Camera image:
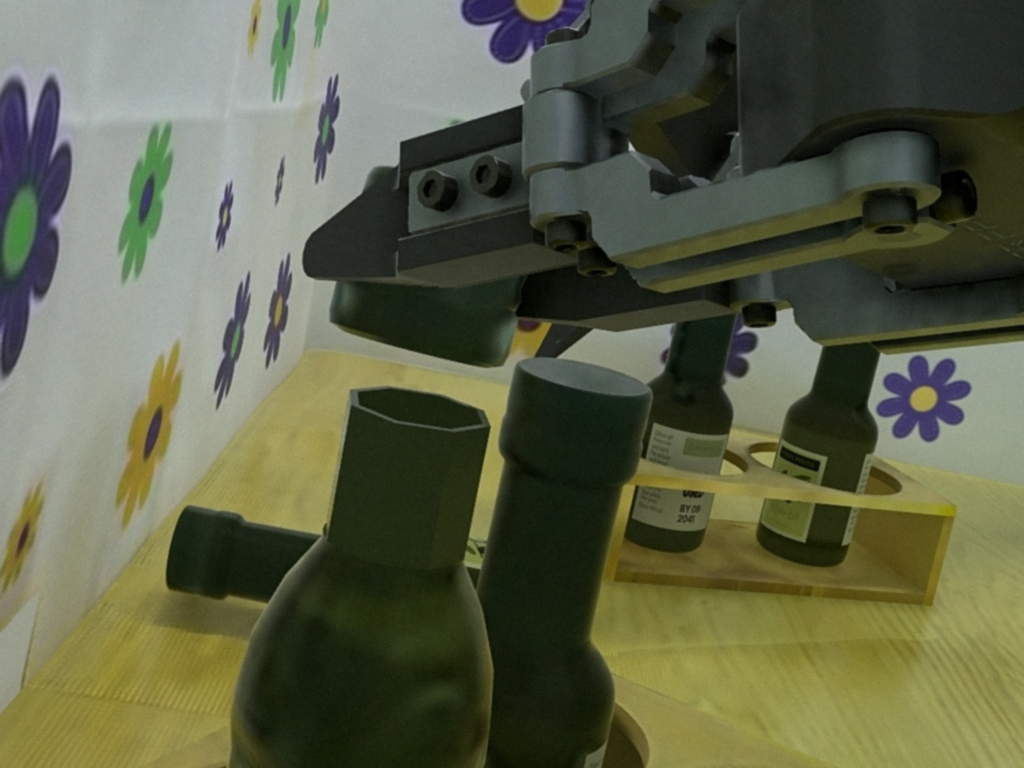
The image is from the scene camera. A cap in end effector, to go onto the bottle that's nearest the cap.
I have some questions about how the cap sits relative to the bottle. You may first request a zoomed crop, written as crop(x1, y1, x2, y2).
crop(290, 220, 590, 520)
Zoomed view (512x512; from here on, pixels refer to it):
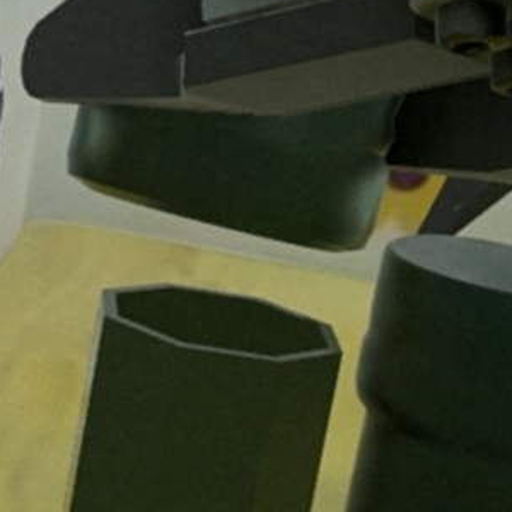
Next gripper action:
Tilt the cap's top 4° to the left and 10° toward the viewer, pivoting on its bottom. Move the cap 2.5 mm to the right and 2.5 mm away from the viewer. Then push it straight on.
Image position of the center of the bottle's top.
[220, 320]
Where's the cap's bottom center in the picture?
[213, 220]
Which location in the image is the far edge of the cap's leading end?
[214, 214]
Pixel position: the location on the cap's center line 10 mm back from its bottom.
[238, 124]
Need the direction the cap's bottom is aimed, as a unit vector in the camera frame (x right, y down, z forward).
[-0.25, 0.97, 0.04]
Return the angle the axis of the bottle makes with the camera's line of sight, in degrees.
75
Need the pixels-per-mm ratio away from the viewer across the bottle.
2.4
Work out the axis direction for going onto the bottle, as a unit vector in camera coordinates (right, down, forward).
[-0.20, 0.96, 0.22]
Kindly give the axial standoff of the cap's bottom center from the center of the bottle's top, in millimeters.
10.8
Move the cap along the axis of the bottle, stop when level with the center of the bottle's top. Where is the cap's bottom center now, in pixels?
[194, 321]
